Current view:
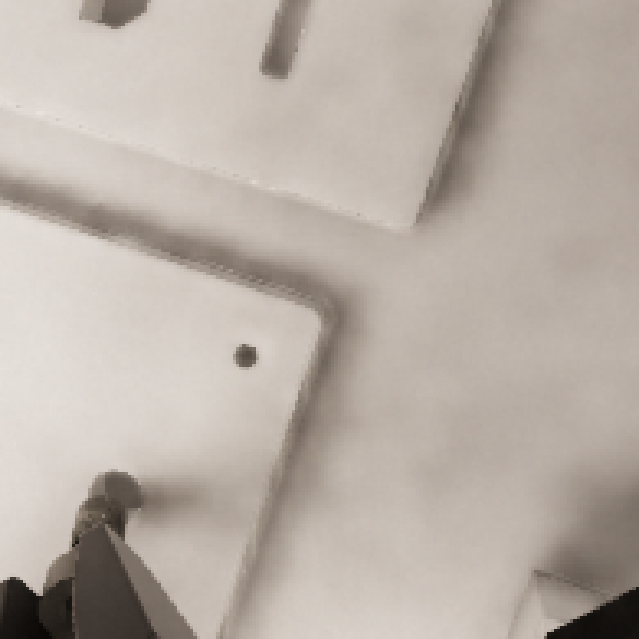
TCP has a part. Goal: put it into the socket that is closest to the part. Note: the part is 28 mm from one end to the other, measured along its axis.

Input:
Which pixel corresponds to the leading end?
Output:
(102, 516)
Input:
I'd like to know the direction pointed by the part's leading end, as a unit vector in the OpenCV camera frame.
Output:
[0.05, -0.39, 0.92]
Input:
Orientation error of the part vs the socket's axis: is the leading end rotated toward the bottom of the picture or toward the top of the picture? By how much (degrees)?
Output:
Can't tell exactly from this view: probably between 19° up and 25° down. I'd look again from closer, or from another side.
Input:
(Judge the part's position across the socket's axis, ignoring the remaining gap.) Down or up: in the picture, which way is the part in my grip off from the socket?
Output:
down
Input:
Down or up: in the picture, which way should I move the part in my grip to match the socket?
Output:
up
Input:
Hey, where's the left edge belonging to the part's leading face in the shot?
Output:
(76, 516)
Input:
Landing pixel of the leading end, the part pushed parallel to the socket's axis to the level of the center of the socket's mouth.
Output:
(108, 510)
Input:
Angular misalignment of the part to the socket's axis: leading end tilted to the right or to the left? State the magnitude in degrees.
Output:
Unclear from this view: somewhere between 24° left and 19° right. I'd look again from closer, or from another side.
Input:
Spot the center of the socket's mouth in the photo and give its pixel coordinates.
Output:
(115, 497)
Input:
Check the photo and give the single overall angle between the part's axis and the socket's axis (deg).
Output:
17°
